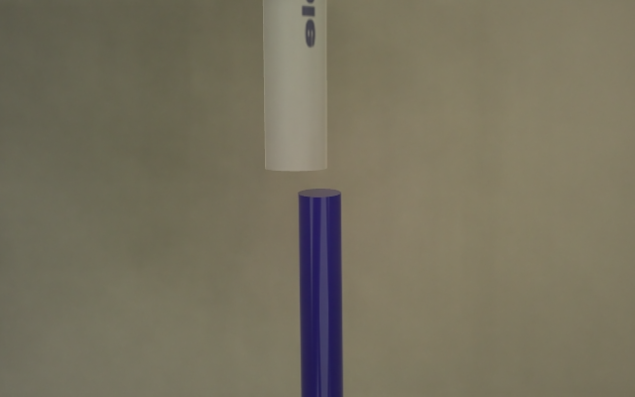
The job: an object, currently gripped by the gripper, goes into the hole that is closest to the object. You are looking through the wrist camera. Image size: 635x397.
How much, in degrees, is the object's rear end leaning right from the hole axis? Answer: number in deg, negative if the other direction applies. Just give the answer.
+1
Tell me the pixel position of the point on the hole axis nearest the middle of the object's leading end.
(296, 195)
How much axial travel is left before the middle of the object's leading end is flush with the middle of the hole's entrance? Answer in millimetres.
4 mm
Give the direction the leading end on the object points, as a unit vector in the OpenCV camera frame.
[-0.01, -0.98, -0.21]
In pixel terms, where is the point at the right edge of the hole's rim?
(321, 168)
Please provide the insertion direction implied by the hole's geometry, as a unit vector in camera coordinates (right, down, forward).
[0.00, -0.99, -0.14]
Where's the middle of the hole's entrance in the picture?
(296, 168)
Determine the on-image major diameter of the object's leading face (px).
43 px
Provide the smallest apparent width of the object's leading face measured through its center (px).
9 px
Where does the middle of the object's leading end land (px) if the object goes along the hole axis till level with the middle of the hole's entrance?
(319, 166)
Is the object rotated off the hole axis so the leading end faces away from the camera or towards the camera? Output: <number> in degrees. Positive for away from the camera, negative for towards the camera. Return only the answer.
-4
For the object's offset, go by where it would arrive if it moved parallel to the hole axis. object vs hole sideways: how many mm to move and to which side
3 mm, left
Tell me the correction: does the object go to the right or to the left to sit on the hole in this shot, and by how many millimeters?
To the left, 3 millimeters
